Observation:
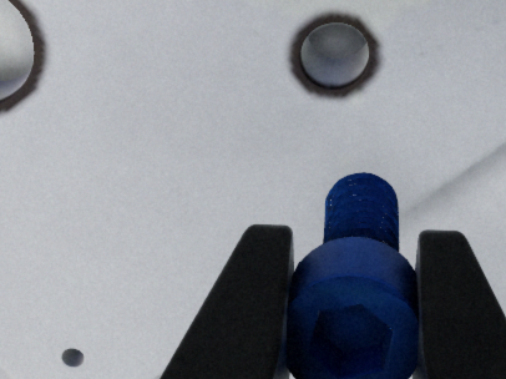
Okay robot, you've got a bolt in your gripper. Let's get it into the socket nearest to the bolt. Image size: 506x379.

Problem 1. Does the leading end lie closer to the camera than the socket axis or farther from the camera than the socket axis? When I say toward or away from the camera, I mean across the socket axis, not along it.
farther

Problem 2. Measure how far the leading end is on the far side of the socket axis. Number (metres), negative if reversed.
0.0024

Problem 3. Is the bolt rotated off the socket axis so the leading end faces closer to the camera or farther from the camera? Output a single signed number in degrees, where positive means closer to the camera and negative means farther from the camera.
-5

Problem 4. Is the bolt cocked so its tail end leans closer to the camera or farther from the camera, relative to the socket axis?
closer
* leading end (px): (362, 204)
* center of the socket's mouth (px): (334, 56)
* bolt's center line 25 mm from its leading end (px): (353, 323)
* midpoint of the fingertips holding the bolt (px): (341, 258)
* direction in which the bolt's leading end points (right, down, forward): [0.03, -0.29, 0.96]
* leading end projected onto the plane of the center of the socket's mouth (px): (371, 77)
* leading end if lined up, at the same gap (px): (316, 180)
